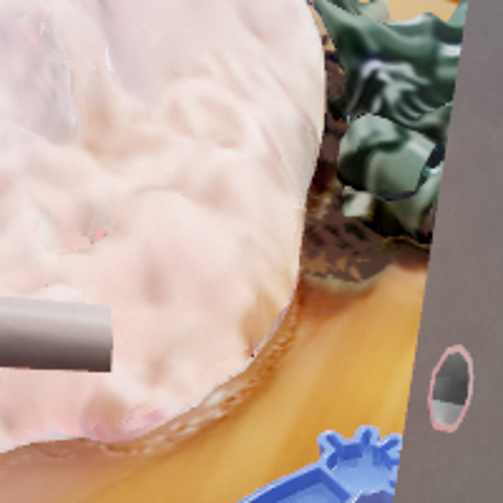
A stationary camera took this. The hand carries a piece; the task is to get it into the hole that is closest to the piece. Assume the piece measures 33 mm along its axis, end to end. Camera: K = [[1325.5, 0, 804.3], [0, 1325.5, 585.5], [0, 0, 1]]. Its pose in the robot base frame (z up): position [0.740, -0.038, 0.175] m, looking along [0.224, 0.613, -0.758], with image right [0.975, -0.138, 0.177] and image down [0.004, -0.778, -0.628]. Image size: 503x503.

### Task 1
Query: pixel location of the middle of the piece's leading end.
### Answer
[109, 341]

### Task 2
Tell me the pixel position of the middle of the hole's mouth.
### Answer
[450, 389]

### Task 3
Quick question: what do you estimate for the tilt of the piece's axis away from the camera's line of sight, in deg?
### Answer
85

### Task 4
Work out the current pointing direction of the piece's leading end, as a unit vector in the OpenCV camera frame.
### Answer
[0.84, -0.02, 0.54]

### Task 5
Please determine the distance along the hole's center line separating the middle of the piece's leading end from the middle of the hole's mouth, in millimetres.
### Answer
32.5

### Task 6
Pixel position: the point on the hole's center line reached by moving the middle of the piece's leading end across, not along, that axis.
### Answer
[118, 319]

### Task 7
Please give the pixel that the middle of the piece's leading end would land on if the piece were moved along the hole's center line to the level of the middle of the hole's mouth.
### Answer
[439, 407]

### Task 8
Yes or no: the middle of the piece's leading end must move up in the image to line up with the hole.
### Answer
yes

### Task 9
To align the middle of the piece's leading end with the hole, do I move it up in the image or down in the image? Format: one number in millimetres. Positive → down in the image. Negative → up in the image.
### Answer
-2.1

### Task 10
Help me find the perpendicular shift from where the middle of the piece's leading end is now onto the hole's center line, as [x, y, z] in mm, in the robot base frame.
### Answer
[1.2, 0.3, 2.4]

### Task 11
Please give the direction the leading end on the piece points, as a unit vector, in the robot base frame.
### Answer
[0.94, 0.23, -0.25]

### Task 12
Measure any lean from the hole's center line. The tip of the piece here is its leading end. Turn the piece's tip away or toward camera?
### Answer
away

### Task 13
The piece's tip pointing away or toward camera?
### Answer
toward

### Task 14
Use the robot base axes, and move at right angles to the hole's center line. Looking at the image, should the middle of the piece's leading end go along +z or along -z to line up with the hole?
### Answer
+z

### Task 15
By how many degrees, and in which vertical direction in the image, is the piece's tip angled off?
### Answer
8° up

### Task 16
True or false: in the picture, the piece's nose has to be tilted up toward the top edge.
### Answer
False

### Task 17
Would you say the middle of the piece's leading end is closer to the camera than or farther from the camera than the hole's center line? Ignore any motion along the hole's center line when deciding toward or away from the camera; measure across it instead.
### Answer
farther
